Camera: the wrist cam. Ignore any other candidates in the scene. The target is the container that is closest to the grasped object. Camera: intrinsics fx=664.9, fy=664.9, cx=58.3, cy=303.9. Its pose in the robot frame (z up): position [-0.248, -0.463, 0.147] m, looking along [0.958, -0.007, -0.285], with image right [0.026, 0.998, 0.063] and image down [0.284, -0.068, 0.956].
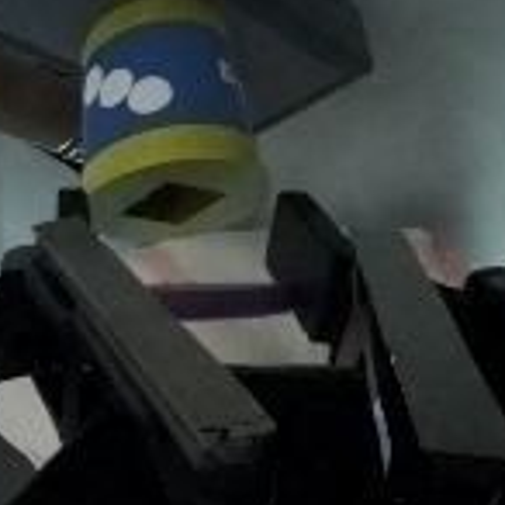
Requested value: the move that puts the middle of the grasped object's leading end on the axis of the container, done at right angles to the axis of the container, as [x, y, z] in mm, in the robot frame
[1.6, 0.0, 0.0]

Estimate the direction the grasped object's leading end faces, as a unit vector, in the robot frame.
[-0.33, 0.03, -0.94]

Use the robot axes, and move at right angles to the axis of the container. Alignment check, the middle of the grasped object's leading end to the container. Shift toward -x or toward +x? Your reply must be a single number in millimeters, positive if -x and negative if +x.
-1.6

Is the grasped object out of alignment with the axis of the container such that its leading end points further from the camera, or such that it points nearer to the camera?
nearer

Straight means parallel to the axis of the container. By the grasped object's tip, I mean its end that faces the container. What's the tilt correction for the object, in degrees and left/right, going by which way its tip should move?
5.4° left

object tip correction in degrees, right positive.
-5.4

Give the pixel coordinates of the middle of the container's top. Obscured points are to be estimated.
(173, 206)

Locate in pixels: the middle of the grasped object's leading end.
(184, 287)

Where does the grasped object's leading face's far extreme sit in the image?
(186, 284)

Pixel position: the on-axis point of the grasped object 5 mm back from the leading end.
(184, 307)

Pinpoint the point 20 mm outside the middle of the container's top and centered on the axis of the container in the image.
(182, 281)

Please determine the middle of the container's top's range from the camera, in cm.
17.1 cm

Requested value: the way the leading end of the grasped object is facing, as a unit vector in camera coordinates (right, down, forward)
[-0.04, -1.00, -0.05]

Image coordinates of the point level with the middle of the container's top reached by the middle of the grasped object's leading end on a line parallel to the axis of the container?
(174, 203)
